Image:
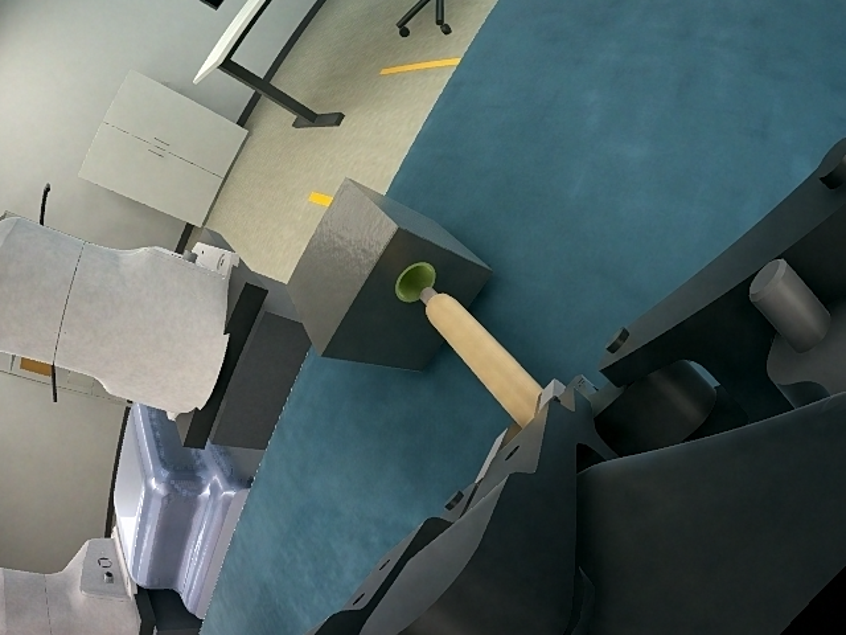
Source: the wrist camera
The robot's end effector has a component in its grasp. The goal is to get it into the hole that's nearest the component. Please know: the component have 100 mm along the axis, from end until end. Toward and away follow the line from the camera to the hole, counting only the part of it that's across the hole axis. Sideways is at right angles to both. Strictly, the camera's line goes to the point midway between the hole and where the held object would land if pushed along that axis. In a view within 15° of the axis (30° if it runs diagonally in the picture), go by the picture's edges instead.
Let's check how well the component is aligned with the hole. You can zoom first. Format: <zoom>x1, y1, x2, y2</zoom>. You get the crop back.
<zoom>350, 200, 520, 370</zoom>
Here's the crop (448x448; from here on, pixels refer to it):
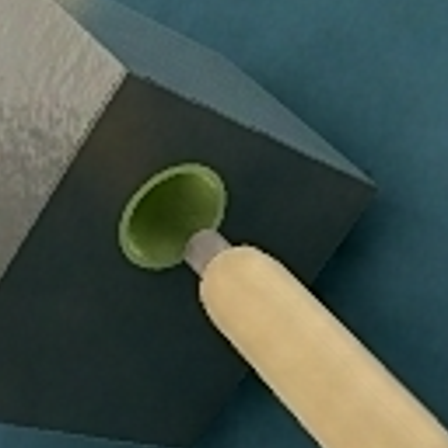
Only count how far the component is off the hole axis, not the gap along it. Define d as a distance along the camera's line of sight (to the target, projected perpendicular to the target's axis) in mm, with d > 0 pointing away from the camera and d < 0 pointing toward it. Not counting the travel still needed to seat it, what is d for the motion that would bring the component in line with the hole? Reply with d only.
-2.4
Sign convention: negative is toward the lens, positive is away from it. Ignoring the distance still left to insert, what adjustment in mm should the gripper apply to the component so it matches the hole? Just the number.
-2.4
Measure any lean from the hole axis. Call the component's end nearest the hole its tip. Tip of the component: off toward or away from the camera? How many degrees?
Toward, 4°
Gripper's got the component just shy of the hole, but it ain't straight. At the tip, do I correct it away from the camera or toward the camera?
Away
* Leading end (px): (198,242)
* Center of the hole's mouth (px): (174,217)
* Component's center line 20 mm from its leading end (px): (278,327)
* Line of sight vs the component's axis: 52 deg
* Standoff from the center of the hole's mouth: 4.6 mm
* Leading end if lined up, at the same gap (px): (189,235)
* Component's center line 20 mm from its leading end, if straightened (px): (273,324)
